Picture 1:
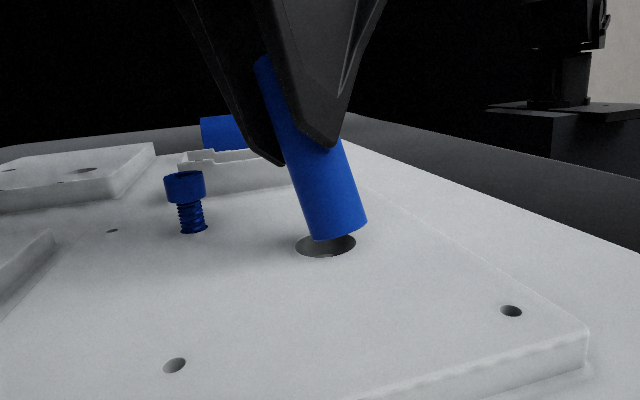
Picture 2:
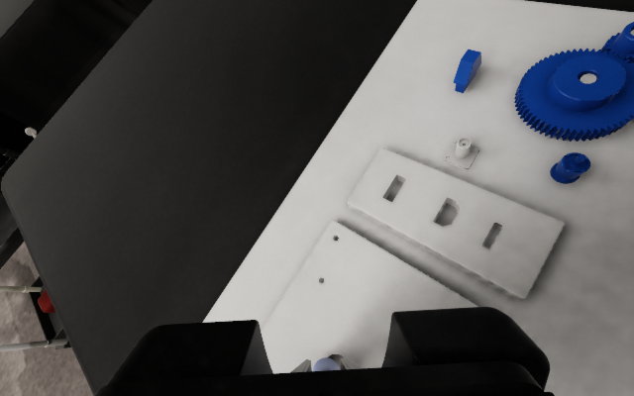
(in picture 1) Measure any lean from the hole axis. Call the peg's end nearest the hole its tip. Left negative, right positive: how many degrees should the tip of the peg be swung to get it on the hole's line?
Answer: -14°
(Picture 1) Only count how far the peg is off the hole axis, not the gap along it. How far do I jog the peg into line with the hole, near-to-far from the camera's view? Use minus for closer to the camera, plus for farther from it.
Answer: +2.8 mm
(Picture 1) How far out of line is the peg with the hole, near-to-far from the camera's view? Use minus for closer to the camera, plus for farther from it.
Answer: -2.8 mm
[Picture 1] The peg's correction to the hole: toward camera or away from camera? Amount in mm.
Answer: Away from camera, 2.8 mm.
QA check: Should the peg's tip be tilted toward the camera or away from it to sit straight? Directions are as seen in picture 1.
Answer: The tip should be tilted 12° away from the camera.
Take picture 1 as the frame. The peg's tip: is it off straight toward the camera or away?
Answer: Toward, by 12°.
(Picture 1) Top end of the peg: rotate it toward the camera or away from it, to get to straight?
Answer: Toward
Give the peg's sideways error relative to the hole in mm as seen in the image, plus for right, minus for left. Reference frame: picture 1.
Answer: +4.5 mm
